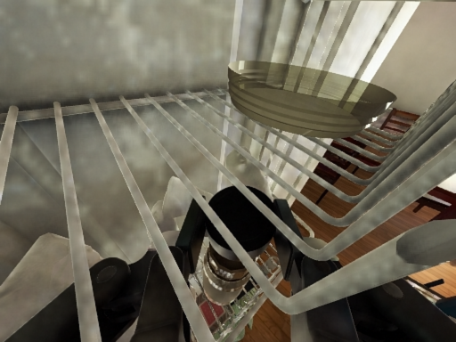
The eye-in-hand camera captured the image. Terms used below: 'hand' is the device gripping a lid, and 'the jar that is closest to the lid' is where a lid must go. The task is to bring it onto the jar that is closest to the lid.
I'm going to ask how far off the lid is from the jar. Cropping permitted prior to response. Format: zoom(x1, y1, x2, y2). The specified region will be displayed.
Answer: zoom(180, 150, 320, 290)
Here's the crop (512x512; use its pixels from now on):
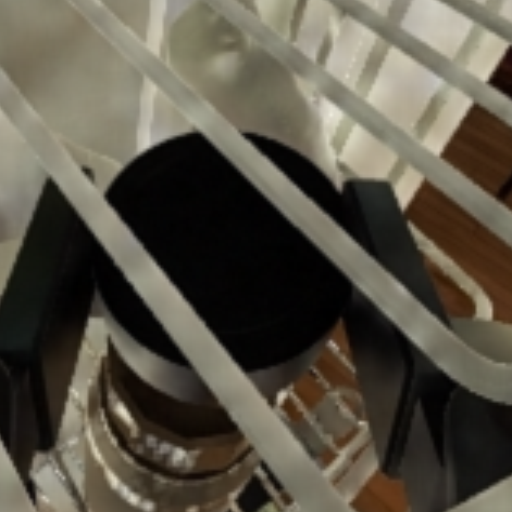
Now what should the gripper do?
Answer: Tilt the lid's tail end 5° right and 7° to the far side, pivoting on its bottom. Move the lid 2 mm to the near side. Then guide it straight on.
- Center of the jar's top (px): (195, 348)
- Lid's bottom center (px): (217, 278)
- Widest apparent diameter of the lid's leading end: 238 px
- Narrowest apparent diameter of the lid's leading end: 225 px
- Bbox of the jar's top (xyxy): [107, 268, 282, 448]
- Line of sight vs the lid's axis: 25°
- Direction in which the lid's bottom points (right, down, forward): [0.02, 0.69, 0.72]
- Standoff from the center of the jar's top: 26 mm
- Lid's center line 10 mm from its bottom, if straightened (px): (225, 249)
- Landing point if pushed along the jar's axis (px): (199, 340)
